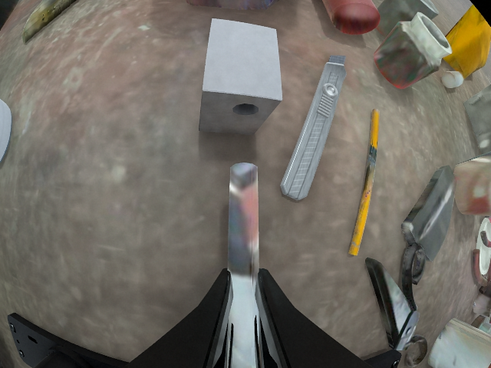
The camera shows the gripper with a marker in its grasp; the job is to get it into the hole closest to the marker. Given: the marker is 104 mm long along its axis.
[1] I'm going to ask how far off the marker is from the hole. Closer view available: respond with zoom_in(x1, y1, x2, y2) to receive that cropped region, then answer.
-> zoom_in(150, 90, 370, 310)
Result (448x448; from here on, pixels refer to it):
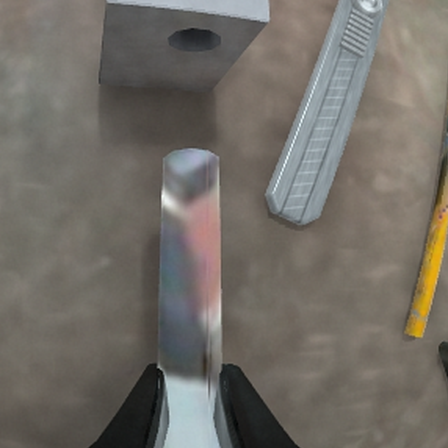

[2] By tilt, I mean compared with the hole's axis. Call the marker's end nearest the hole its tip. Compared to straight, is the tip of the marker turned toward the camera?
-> No

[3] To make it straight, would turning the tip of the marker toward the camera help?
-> Yes

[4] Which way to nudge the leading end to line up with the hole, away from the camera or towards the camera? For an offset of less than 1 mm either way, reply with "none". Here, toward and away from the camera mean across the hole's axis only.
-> Away

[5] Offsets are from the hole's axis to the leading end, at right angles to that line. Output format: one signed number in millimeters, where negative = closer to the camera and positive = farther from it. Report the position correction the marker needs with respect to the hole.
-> 1.7
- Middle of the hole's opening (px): (194, 40)
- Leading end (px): (191, 161)
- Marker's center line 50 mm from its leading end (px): (189, 366)
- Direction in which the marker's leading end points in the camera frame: [0.00, -0.92, 0.39]
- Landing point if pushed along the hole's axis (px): (192, 37)
